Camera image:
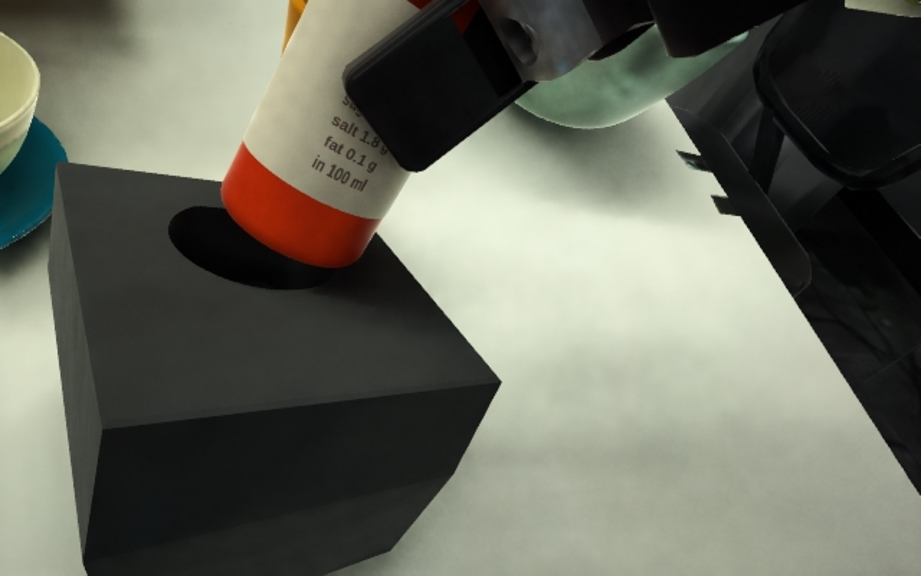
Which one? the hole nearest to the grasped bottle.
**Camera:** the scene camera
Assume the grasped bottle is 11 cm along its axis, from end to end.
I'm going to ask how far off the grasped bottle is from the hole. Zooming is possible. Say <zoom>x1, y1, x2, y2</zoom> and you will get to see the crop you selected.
<zoom>30, 0, 520, 490</zoom>
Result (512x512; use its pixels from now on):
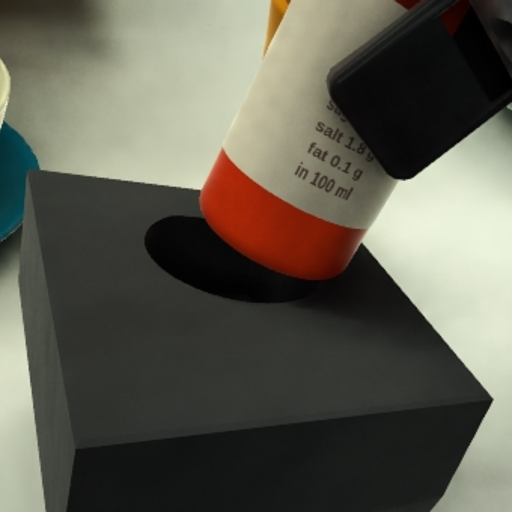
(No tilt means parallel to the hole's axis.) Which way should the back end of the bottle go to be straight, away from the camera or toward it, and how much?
Toward the camera, 3 degrees.
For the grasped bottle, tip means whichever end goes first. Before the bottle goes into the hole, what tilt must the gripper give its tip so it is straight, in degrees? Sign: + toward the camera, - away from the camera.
-3°
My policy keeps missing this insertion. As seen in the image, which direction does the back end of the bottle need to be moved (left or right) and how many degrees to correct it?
Left, 12 degrees
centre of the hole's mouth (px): [238, 254]
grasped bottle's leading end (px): [270, 241]
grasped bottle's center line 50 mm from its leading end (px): [389, 22]
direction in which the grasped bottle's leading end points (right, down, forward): [-0.53, 0.79, 0.31]
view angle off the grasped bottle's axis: 68 degrees
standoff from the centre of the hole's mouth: 4 mm
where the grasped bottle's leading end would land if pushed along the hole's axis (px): [265, 258]
